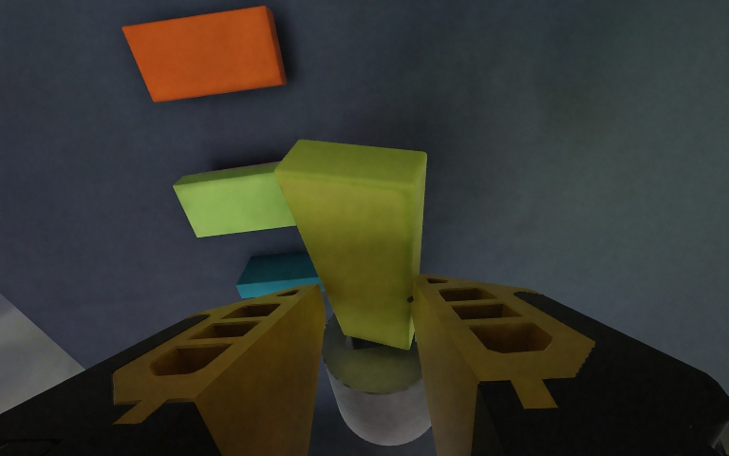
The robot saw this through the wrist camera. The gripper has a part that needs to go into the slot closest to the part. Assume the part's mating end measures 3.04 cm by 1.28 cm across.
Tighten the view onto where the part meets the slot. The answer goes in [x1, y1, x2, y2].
[130, 10, 510, 390]
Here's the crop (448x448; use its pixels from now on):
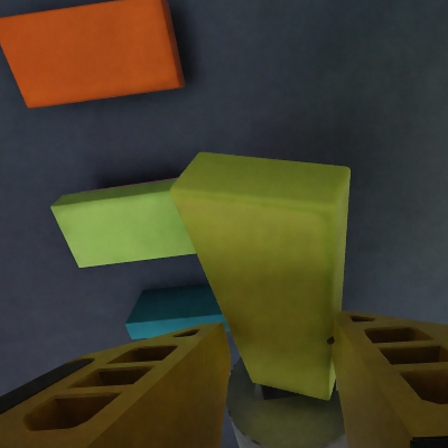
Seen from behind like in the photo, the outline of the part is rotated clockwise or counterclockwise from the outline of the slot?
clockwise
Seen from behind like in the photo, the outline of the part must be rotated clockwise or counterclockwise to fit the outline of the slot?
counterclockwise
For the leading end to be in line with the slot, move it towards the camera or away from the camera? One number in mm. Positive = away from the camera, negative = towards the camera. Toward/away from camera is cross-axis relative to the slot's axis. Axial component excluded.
4.4
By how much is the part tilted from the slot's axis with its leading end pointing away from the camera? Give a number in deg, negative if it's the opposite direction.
19
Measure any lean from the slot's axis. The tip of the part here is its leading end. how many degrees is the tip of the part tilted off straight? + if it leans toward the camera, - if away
-19°
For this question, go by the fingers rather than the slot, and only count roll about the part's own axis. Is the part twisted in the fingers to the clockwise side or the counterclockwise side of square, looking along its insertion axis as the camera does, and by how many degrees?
the clockwise side, 19 degrees
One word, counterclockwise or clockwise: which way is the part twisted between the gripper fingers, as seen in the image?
clockwise
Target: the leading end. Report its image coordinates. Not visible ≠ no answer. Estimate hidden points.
(294, 377)
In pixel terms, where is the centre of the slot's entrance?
(295, 380)
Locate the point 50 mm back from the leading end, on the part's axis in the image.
(281, 307)
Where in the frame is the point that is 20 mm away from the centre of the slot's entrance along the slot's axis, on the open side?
(290, 344)
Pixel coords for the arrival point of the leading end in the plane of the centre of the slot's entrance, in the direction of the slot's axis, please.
(296, 390)
